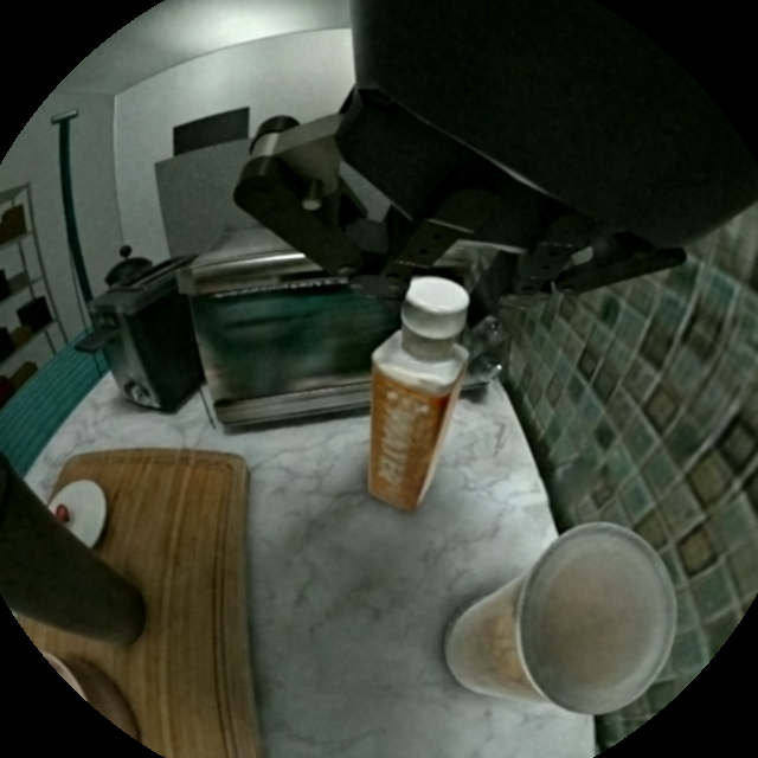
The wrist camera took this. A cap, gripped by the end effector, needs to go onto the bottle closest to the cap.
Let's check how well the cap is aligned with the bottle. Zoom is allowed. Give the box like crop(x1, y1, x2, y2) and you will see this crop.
crop(390, 240, 510, 360)
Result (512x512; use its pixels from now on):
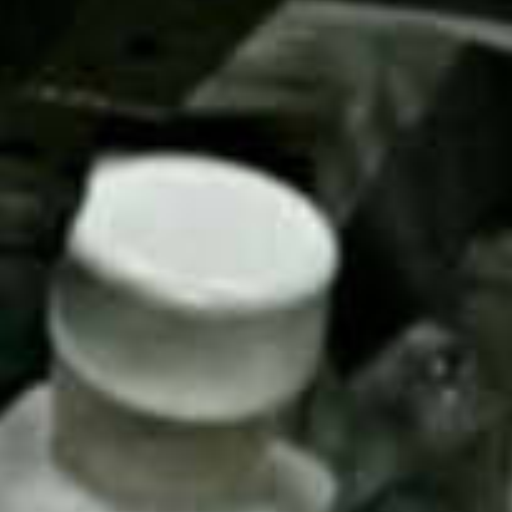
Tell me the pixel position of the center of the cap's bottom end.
(184,336)
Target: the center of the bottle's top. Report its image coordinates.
(170,358)
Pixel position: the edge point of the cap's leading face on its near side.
(171,421)
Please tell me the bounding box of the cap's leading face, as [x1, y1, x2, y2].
[49, 261, 315, 424]
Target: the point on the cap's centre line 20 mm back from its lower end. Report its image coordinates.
(201,225)
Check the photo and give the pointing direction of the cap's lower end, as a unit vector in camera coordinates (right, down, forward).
[-0.02, 0.67, 0.74]
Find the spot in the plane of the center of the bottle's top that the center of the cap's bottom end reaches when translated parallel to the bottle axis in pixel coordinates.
(179,365)
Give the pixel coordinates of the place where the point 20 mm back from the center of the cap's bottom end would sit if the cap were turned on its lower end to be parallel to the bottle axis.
(201,215)
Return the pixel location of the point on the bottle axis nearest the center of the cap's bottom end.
(174,329)
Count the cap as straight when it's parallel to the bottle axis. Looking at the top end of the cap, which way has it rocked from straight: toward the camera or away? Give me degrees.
Toward the camera, 11.0°
